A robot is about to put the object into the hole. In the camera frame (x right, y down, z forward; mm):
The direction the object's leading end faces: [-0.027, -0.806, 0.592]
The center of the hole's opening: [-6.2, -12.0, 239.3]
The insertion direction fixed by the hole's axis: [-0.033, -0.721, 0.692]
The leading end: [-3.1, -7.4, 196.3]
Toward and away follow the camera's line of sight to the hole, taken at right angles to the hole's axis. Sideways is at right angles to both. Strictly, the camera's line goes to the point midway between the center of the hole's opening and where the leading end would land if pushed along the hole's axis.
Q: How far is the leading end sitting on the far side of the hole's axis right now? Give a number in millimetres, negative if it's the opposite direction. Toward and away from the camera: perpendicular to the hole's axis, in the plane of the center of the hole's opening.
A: -27.8
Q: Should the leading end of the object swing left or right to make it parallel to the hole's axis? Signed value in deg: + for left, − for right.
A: 0
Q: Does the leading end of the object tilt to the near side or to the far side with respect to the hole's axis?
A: near side
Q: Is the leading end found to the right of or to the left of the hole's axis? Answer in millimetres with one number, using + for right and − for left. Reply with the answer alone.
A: 2.2
